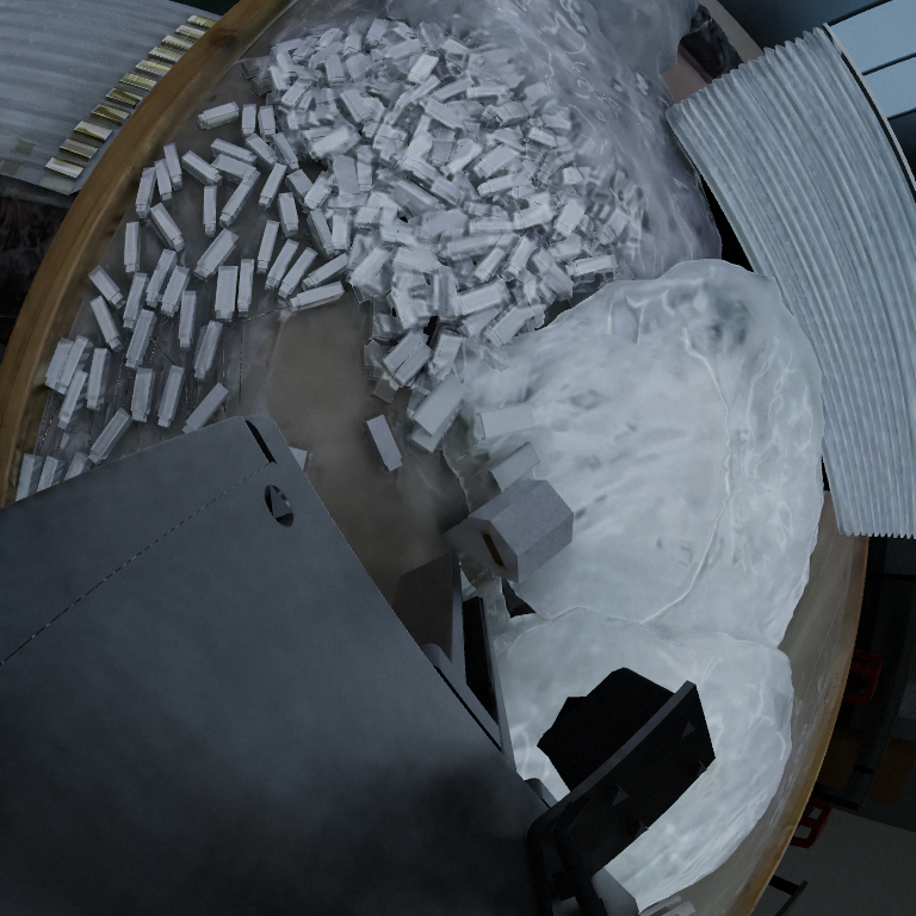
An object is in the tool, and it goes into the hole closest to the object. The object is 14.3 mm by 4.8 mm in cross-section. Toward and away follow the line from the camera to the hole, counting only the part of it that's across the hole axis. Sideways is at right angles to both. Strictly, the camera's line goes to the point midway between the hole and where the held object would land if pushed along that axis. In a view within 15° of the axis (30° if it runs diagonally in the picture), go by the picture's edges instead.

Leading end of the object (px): (465, 574)
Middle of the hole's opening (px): (492, 549)
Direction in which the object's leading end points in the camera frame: [0.78, -0.51, 0.37]
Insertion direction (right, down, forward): [0.78, -0.45, 0.43]
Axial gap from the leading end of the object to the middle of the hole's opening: 19 mm
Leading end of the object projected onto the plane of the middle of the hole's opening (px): (501, 549)

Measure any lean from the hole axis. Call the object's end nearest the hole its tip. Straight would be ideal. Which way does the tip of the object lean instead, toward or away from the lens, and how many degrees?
Toward the lens, 4°

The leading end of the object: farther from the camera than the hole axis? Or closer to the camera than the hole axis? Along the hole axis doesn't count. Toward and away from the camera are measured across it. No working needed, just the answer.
Closer

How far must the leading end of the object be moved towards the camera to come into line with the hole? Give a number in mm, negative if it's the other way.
-8

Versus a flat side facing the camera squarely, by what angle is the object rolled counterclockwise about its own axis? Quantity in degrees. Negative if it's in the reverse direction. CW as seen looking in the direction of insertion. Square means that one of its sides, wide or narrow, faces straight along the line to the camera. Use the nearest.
-26
